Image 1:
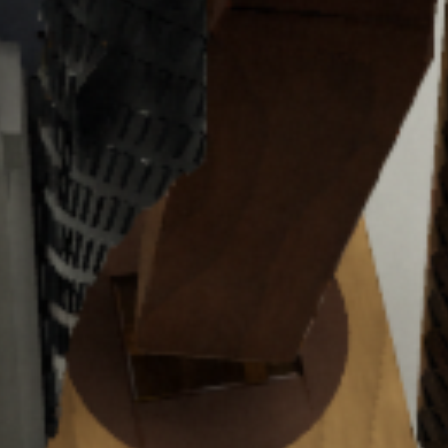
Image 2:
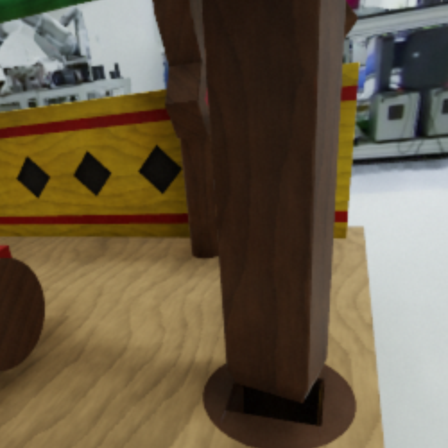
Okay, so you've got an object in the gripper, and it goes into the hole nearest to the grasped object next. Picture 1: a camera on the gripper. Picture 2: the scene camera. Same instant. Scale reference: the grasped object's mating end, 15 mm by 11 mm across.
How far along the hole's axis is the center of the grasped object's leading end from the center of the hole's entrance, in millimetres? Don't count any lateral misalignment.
3.4 mm
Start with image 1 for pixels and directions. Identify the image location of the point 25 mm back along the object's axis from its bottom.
(248, 206)
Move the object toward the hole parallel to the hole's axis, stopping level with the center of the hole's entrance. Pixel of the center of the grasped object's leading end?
(208, 327)
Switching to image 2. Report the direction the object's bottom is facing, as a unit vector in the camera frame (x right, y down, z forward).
[0.12, 0.90, 0.42]
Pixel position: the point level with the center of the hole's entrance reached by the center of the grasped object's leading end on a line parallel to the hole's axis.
(276, 394)
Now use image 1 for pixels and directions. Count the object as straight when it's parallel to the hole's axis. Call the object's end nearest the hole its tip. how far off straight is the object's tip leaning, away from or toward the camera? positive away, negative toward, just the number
-1.6°
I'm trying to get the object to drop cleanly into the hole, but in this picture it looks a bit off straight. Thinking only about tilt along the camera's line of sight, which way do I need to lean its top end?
Toward the camera
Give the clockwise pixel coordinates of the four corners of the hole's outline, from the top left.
(115, 279), (275, 259), (298, 374), (135, 398)
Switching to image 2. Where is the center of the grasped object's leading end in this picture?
(276, 380)
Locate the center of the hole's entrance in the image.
(276, 394)
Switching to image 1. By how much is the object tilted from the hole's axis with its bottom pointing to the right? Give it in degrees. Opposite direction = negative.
+1.4
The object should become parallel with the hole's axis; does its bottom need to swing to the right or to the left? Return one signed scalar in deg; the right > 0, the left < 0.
-1.4
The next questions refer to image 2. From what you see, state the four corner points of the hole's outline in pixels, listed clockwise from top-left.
(241, 369), (322, 380), (318, 423), (227, 408)
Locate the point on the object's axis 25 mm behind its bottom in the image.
(275, 254)
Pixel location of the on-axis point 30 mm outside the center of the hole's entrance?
(274, 246)
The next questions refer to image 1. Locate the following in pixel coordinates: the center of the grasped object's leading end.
(213, 315)
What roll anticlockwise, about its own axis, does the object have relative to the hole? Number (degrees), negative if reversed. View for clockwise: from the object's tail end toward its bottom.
-13.5
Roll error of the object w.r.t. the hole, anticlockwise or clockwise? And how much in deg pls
13.5 degrees clockwise
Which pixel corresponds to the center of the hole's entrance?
(207, 327)
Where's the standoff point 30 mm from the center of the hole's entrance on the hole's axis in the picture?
(253, 208)
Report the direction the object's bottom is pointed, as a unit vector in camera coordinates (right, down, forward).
[-0.22, 0.45, 0.87]
